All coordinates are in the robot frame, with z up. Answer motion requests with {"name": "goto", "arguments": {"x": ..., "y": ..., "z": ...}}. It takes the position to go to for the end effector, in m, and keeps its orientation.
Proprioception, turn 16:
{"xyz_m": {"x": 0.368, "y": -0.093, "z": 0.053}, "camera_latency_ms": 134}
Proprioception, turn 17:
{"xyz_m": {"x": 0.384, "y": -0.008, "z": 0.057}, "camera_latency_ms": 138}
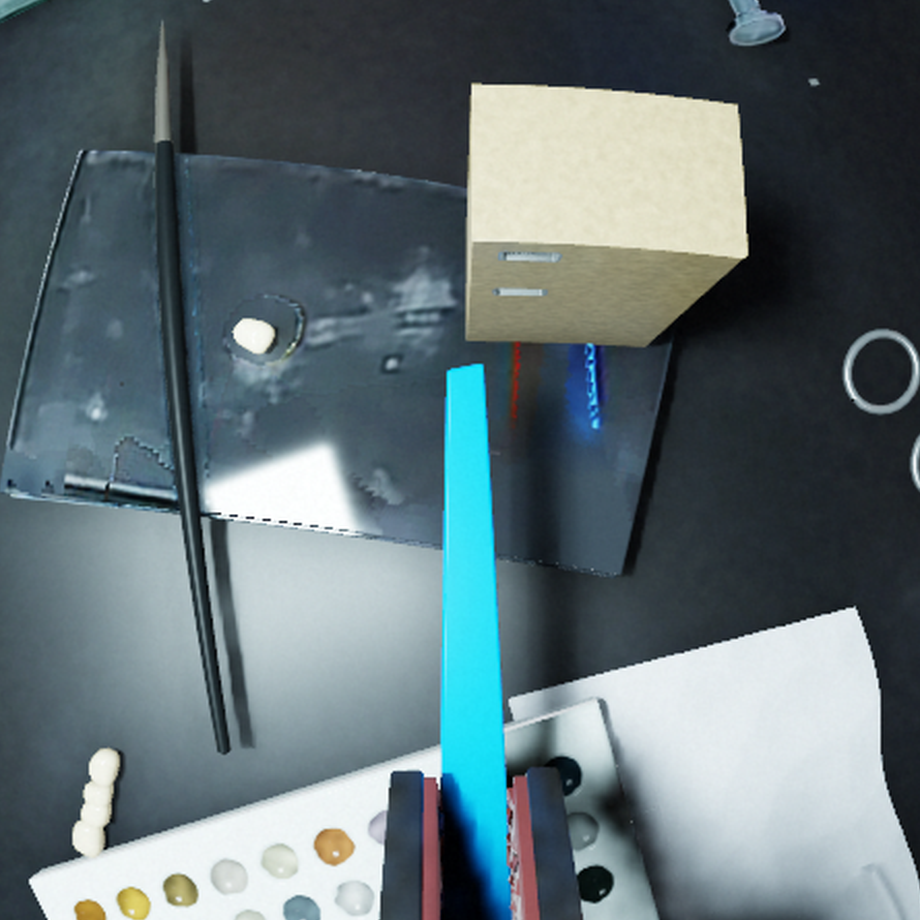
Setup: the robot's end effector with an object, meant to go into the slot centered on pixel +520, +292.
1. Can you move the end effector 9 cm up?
{"name": "goto", "arguments": {"x": 0.384, "y": -0.008, "z": 0.147}}
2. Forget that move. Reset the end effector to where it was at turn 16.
{"name": "goto", "arguments": {"x": 0.368, "y": -0.093, "z": 0.053}}
